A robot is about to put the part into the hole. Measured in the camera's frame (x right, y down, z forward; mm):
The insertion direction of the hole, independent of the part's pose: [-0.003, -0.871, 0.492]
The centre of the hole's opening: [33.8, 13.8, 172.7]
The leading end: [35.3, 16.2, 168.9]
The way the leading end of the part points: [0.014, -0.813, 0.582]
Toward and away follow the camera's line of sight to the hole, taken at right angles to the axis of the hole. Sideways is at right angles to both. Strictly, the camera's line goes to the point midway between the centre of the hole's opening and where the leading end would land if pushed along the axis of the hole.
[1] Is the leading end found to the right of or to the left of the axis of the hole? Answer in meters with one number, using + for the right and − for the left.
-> 0.0019
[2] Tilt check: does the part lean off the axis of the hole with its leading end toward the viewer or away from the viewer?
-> Away
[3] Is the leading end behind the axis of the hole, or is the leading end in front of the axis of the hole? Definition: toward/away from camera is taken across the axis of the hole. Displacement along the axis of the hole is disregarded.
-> In front
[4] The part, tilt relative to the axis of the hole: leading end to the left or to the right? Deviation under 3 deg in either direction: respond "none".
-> none
